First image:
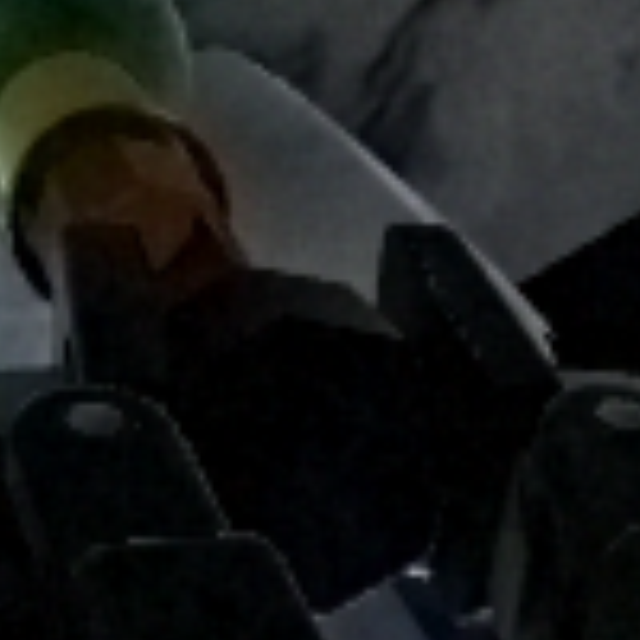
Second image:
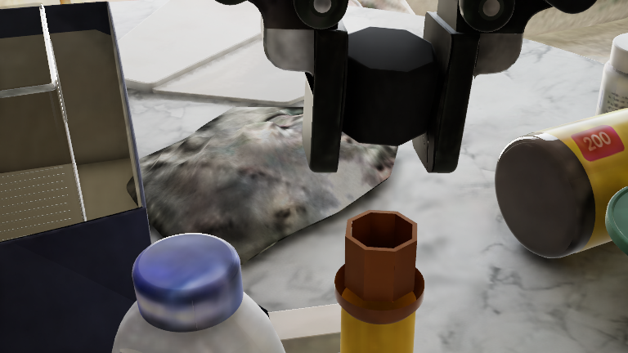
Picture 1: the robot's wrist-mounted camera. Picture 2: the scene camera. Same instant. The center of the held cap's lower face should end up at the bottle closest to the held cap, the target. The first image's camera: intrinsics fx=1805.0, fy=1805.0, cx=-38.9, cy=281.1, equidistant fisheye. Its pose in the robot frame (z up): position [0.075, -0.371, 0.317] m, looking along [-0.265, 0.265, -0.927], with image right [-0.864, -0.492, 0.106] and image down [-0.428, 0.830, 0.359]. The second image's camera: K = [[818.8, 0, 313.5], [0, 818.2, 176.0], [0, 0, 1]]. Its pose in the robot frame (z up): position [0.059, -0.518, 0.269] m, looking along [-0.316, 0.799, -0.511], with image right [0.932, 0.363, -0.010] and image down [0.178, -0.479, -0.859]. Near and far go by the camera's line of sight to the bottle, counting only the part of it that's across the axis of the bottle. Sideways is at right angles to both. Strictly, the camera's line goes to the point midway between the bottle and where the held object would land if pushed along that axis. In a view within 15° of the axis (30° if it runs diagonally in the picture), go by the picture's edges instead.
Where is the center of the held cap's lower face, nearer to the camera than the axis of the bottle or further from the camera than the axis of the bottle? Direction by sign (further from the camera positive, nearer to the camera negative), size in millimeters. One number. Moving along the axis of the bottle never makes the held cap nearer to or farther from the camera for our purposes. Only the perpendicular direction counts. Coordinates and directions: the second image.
-2.0
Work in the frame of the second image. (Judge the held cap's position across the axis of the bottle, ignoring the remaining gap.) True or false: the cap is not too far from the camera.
True
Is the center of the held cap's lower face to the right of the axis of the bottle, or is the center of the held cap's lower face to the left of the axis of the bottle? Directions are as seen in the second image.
left
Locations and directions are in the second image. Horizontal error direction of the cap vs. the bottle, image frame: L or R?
L
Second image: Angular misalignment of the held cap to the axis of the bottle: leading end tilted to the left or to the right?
left
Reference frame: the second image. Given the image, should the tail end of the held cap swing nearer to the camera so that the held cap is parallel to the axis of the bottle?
no
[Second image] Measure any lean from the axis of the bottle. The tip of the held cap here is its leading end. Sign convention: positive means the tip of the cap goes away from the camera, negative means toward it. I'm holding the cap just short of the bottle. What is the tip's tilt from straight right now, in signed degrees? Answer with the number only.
6
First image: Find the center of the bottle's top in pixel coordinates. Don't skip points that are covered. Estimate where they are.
(151, 275)
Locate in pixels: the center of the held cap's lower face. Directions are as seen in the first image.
(258, 399)
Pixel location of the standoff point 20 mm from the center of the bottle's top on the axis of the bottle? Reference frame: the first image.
(192, 346)
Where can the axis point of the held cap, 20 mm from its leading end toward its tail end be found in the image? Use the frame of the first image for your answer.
(306, 473)
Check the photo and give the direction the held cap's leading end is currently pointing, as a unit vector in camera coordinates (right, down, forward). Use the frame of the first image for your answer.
[-0.04, -0.24, 0.97]
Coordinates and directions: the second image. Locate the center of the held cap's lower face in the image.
(377, 120)
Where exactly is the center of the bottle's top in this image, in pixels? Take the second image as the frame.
(381, 229)
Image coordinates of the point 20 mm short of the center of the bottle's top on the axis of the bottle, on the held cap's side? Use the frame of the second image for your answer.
(383, 169)
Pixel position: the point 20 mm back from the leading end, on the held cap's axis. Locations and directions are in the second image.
(387, 53)
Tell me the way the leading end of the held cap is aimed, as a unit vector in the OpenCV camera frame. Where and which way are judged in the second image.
[-0.07, 0.79, 0.61]
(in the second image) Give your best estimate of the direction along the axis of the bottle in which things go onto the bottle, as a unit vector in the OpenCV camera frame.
[0.01, 0.86, 0.51]
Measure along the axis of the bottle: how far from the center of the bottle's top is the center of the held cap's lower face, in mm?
36.2 mm
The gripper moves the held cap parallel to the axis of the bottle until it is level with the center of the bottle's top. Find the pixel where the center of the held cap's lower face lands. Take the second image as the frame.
(374, 233)
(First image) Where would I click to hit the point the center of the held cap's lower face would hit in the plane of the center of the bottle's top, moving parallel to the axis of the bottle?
(174, 262)
